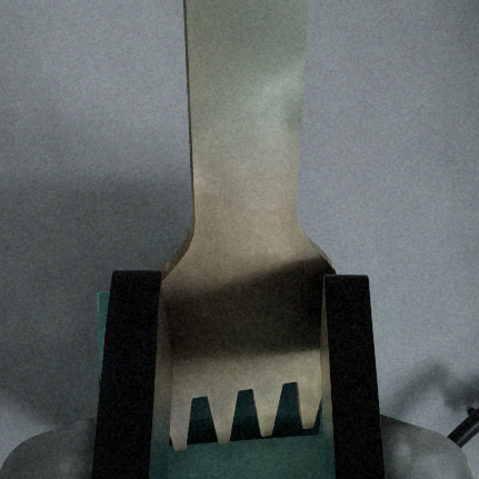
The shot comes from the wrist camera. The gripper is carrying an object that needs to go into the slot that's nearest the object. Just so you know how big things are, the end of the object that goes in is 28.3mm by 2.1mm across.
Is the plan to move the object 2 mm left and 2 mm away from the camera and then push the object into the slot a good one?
Not yet. Tilt the object's rear end 2 deg away from the camera, pivoting on its leading end. Twist it 7 deg clockwise, as seen from its rear end. Then make that move, and guide it straight in.

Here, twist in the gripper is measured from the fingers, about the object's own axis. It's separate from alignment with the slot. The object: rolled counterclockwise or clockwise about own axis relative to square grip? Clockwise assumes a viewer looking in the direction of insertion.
counterclockwise

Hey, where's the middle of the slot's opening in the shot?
(234, 428)

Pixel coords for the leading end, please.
(244, 434)

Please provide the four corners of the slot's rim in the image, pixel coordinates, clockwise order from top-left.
(142, 423), (320, 410), (325, 434), (143, 447)

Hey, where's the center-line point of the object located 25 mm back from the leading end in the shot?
(244, 341)

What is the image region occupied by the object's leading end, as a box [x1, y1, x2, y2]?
[171, 418, 314, 451]

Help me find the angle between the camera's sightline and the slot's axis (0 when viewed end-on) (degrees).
39

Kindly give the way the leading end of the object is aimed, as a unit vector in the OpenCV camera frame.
[-0.14, 0.60, 0.79]

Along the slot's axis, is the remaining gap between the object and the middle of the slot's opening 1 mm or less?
yes

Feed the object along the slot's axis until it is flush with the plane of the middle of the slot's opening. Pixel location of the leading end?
(244, 435)

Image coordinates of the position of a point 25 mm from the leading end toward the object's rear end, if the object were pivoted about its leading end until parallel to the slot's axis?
(244, 336)

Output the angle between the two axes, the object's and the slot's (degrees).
2
